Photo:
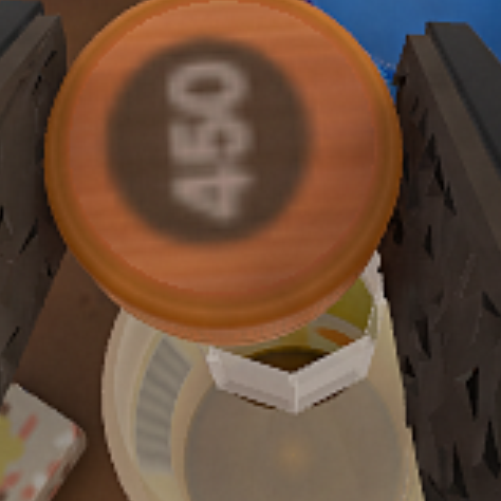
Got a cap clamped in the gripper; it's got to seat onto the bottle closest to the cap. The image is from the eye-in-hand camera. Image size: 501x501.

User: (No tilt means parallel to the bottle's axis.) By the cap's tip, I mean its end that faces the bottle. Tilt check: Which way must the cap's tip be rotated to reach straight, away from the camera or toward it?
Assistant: The tip must be rotated 12.0° toward the camera.
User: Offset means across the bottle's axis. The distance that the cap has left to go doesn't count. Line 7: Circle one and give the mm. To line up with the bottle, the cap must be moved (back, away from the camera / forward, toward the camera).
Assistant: Forward, toward the camera, 4.5 mm
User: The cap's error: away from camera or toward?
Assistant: Away from the camera.
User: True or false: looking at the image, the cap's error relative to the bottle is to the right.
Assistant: False
